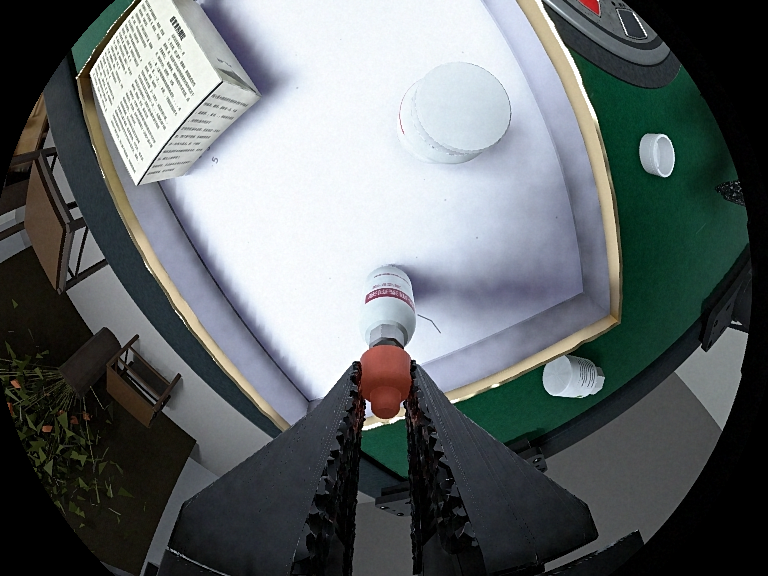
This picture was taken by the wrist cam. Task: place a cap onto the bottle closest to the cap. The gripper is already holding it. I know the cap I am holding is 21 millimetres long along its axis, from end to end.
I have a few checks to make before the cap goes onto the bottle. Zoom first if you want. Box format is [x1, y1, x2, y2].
[330, 320, 460, 450]
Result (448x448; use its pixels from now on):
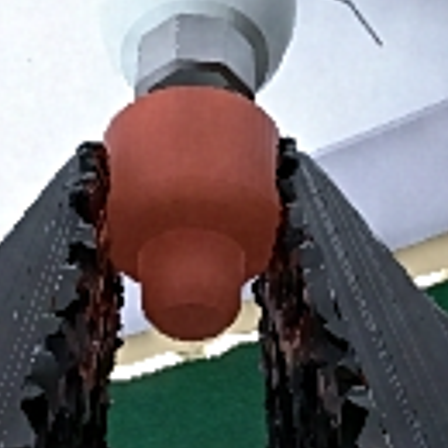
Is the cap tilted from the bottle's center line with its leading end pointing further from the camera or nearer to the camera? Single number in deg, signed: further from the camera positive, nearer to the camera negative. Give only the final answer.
-6
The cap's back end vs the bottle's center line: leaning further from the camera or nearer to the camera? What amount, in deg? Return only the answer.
6° further
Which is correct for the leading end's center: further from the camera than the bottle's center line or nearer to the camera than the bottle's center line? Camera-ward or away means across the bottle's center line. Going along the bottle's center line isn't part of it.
nearer
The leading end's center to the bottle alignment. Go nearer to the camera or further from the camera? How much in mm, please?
2.0 mm further
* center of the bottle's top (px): (193, 109)
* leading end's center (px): (192, 150)
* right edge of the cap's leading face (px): (284, 150)
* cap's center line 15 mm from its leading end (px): (191, 268)
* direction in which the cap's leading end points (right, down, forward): [0.01, -0.52, 0.85]
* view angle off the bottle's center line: 39°
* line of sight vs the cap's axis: 48°
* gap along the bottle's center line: 9.2 mm
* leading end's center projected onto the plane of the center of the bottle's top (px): (192, 95)
